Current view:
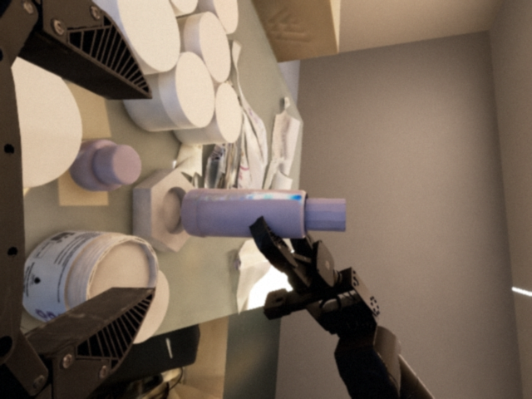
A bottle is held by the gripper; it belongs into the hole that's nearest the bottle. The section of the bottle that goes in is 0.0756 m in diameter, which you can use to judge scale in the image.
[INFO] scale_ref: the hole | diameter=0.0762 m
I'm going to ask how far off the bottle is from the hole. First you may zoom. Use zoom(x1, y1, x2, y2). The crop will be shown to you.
zoom(130, 100, 390, 360)
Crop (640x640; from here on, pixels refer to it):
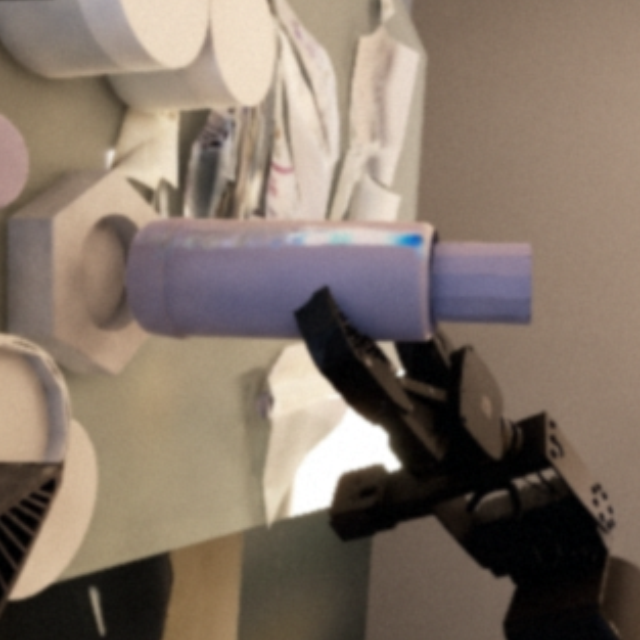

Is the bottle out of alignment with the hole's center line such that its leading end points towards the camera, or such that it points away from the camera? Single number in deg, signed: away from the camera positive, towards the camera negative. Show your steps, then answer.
If it were straight, the bottle would be seen about 56° from end-on
It's seen about 62° from end-on
Its rear end leans 62 - 56 = 6° away from the camera, so its leading end points towards the camera
=> -6

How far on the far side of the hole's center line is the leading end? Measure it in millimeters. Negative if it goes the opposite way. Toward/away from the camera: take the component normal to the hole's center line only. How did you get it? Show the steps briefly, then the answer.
Leading end at (151, 276), hole at (116, 272)
Gap along the axis ≈ 28.8 mm
Pushed straight in, it lands at (113, 275)
Its miss has a component of 2.7 px towards the camera
Scale that way ≈ 0.96 px/mm
Offset = 2.7 / 0.96 = 2.8 mm
=> -2.8

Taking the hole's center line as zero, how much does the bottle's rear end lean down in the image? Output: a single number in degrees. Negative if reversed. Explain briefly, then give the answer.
Leading end at (151, 276)
50 mm back along its center line: (225, 278)
If it were straight, that would be at (222, 279)
The difference has a component of 0.9 px up in the image
At about 1.64 px/mm, that's 0.9 / 1.64 = 0.5 mm
Its rear end leans asin(0.5 / 50) = 1° that way, so its leading end points down in the image
=> -1

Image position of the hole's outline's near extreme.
(76, 271)

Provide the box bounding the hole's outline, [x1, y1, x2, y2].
[76, 213, 149, 331]

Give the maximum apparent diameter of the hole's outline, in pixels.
118

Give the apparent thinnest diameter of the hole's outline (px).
73

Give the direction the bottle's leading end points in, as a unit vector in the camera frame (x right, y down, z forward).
[-0.97, 0.00, 0.25]
